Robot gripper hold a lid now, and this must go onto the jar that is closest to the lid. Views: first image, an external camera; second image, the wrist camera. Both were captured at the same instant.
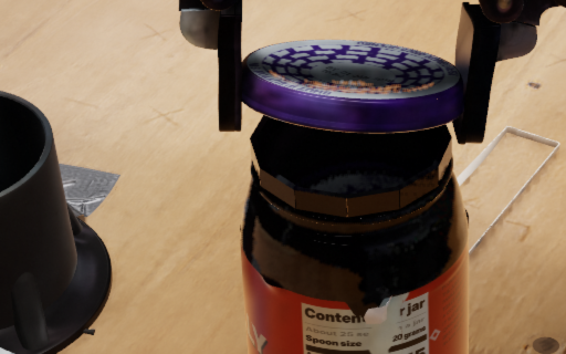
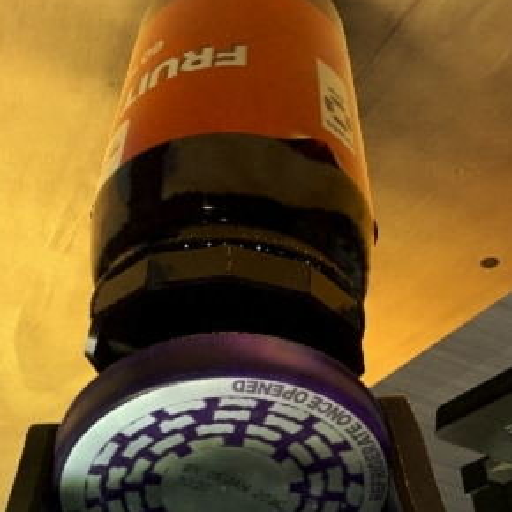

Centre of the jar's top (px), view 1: [350, 137]
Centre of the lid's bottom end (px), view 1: [350, 98]
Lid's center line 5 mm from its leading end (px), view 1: [352, 82]
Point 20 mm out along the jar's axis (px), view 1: [348, 82]
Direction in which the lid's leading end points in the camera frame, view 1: [-0.06, 0.94, 0.33]
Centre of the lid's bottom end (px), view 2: [222, 460]
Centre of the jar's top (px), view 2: [224, 363]
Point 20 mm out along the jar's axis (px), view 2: [219, 453]
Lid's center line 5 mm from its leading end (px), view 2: [223, 481]
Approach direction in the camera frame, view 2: [0.06, -0.75, 0.66]
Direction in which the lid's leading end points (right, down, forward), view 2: [-0.03, -0.51, 0.86]
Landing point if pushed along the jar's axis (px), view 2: [227, 379]
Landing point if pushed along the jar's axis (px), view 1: [352, 150]
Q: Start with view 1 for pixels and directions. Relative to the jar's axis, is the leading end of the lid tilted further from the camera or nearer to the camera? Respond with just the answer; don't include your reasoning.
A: Nearer
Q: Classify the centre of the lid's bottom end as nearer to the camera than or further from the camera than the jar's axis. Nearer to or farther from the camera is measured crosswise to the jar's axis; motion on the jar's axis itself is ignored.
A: Nearer
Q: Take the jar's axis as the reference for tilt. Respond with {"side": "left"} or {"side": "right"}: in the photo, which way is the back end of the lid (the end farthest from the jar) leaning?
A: {"side": "right"}
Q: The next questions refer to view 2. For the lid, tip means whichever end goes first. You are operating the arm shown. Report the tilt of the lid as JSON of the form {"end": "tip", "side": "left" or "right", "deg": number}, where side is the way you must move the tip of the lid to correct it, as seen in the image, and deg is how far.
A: {"end": "tip", "side": "right", "deg": 5}
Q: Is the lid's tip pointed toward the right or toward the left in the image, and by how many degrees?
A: Toward the left, 5°
